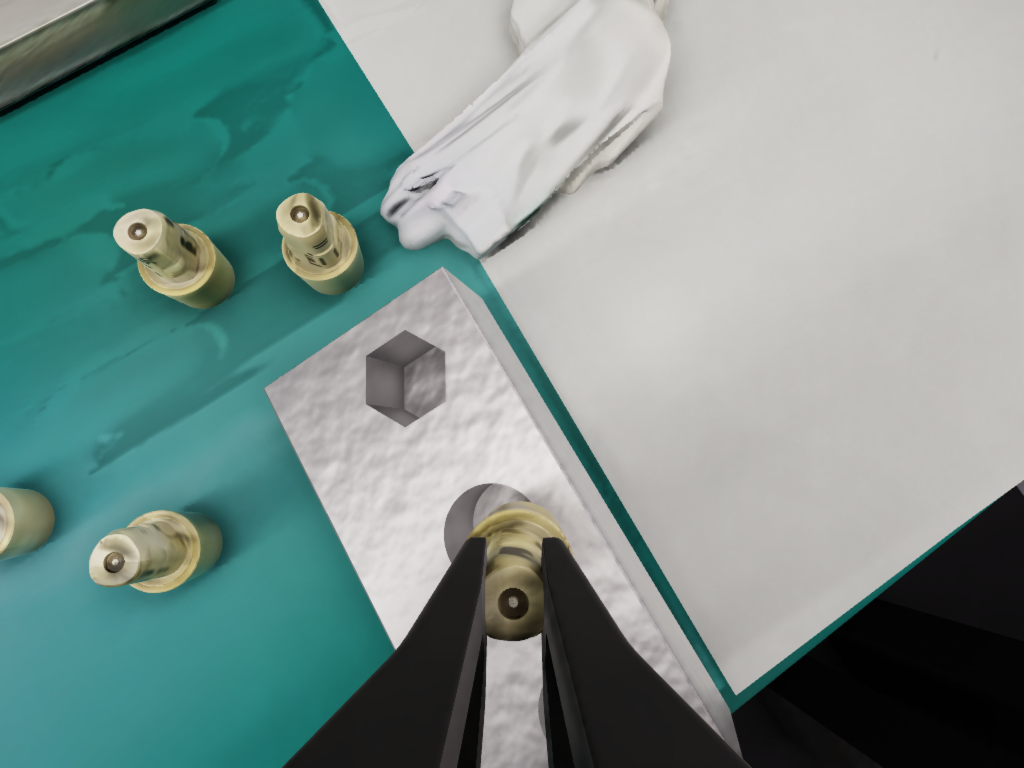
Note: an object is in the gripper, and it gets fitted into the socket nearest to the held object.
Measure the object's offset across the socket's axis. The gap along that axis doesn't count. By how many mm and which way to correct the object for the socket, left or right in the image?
7 mm left

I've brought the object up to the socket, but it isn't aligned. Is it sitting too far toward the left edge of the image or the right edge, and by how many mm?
The right edge, 7 mm

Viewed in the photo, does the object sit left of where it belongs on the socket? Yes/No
No

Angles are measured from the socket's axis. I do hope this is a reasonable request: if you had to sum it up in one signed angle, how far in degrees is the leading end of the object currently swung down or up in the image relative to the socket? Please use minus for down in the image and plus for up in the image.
+4°

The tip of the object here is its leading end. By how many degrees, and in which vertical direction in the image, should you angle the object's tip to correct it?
4° down

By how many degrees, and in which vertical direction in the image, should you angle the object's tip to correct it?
4° down

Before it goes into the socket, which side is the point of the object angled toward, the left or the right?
It's angled toward the left.

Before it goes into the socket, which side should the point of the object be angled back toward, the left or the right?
It should be angled back toward the right.

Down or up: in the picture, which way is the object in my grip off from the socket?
down

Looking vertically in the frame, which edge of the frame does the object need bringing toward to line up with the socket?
The top edge

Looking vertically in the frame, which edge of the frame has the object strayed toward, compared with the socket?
The bottom edge
